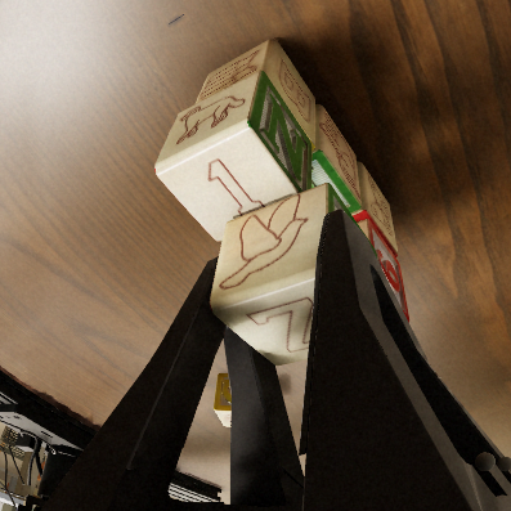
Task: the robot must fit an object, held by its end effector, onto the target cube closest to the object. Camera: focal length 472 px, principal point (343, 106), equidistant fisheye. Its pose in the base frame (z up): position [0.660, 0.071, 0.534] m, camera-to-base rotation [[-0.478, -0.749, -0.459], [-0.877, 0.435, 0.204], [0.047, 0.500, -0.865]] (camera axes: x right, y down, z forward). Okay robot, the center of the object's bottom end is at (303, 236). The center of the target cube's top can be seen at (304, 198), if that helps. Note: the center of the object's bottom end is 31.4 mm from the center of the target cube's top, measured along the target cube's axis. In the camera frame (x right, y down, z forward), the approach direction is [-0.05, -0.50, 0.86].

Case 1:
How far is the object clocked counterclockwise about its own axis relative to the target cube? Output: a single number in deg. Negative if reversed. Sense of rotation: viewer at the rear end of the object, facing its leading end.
-2.2

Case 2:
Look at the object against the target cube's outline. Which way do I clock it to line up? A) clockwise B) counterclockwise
B

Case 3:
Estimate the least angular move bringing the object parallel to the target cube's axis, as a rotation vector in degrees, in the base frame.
[0, 0, 0]

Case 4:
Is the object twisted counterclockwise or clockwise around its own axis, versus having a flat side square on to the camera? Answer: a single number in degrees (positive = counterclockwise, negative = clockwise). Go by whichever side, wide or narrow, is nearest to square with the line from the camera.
31.0

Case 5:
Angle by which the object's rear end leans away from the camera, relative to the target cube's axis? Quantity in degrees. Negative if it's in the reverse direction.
-0.2

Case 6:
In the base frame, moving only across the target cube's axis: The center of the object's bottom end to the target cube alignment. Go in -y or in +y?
+y

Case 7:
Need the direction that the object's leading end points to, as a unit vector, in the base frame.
[-0.01, -0.01, -1.00]

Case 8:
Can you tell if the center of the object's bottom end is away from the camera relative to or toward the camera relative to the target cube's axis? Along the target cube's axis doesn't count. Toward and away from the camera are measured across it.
Toward

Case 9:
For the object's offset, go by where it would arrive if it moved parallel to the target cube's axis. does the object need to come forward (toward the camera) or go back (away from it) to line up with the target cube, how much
back, 13.8 mm

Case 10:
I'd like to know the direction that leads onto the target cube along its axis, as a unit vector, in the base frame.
[0.00, 0.00, -1.00]

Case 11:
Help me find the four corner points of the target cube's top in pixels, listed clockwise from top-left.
(242, 185), (321, 148), (364, 209), (290, 240)

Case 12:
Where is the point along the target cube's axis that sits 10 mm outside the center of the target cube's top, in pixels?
(304, 218)

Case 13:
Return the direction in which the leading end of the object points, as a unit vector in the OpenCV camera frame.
[-0.04, -0.50, 0.87]

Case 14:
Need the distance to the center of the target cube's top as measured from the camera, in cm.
16.0 cm

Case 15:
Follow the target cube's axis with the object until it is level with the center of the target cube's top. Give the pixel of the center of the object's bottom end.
(305, 165)

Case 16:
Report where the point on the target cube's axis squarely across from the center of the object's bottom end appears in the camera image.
(302, 268)
